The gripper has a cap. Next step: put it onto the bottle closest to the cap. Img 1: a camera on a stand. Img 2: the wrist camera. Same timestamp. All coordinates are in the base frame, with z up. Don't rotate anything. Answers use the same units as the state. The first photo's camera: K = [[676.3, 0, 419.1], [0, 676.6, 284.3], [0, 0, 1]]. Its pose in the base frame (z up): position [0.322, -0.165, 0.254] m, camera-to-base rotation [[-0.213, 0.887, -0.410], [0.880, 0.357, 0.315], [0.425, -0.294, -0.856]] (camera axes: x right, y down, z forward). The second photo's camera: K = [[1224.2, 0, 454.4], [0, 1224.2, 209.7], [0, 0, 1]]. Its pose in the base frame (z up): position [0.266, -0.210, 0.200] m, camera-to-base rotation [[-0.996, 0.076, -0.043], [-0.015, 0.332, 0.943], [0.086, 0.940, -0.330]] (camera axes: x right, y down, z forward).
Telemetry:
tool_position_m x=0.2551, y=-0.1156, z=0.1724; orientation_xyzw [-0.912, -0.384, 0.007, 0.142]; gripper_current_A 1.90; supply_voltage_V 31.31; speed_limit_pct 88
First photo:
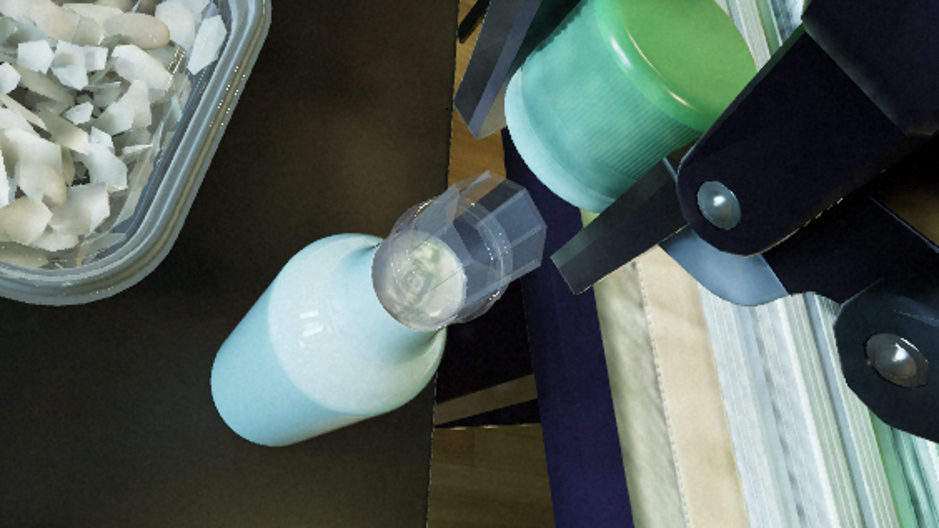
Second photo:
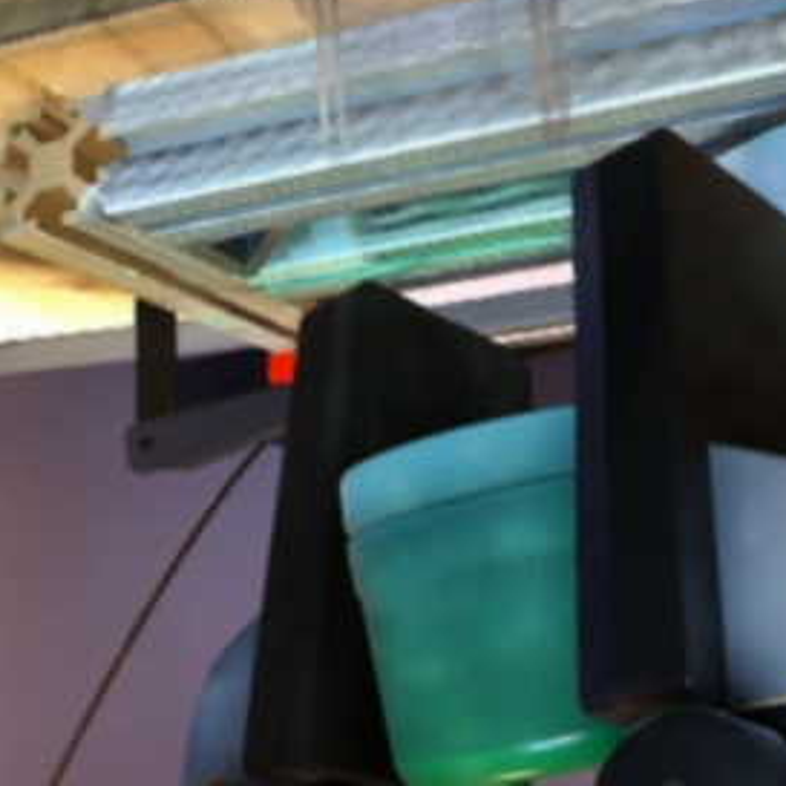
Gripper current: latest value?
1.90 A
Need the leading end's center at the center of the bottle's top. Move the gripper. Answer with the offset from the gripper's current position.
x=0.0028, y=0.0022, z=-0.0250
